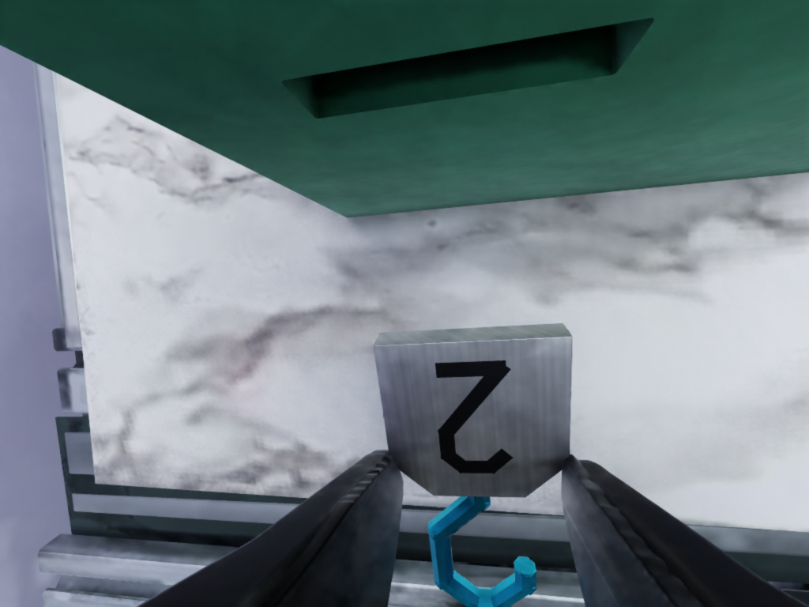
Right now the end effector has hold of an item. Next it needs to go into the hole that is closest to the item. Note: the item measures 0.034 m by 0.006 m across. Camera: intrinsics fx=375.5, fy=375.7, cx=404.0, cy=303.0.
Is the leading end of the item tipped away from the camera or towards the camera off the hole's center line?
Towards
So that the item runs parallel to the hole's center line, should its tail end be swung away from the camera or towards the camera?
Towards
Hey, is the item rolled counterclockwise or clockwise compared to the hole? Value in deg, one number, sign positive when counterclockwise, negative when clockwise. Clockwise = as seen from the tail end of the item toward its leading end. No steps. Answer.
-1
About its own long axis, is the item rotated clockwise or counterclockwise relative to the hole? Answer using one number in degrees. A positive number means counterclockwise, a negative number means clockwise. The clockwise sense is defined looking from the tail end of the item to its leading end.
-1
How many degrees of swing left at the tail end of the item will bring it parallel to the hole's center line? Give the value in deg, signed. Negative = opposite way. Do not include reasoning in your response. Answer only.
0
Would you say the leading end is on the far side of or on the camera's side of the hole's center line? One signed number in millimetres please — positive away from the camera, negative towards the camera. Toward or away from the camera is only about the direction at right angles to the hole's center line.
22.2
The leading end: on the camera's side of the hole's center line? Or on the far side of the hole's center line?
Far side
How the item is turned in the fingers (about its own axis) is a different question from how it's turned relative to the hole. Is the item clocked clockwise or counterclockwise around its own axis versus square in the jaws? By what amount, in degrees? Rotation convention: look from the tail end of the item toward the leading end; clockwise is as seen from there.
Clockwise, 2°
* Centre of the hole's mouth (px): [454, 77]
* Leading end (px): [468, 333]
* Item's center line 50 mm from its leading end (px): [481, 544]
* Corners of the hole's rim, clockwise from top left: [279, 80], [656, 16], [615, 74], [316, 118]
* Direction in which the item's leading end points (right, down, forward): [-0.11, -0.95, -0.30]
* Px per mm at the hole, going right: 8.8
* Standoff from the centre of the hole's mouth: 33.1 mm
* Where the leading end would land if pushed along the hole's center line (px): [457, 144]
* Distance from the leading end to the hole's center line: 22.2 mm
